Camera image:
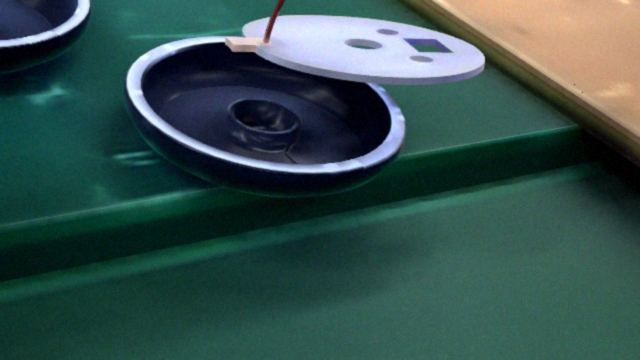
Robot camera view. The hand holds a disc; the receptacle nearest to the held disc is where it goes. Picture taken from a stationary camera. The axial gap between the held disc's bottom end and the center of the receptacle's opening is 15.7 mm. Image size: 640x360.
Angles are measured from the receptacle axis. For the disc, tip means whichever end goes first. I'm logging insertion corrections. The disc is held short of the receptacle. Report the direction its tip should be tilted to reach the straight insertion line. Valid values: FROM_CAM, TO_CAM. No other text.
FROM_CAM
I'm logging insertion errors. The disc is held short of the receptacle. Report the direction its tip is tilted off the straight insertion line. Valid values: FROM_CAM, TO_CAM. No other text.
TO_CAM
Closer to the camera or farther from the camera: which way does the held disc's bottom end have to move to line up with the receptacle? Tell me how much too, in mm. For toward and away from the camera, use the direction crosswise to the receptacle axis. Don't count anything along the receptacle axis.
Closer, 1.5 mm
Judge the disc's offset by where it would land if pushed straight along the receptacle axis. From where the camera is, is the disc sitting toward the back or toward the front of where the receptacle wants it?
back
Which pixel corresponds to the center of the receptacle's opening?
[268, 98]
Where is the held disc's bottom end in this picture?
[354, 51]
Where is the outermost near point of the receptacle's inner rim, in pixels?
[251, 158]
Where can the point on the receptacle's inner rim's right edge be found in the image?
[391, 124]
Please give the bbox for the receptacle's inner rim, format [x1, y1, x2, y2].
[141, 43, 389, 163]
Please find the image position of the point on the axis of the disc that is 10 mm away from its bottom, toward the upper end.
[359, 8]
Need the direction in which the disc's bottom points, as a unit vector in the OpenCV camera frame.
[-0.09, 0.93, 0.36]
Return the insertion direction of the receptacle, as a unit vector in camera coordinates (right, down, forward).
[-0.19, 0.85, 0.50]
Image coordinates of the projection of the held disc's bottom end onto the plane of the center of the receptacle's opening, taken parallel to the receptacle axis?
[341, 110]
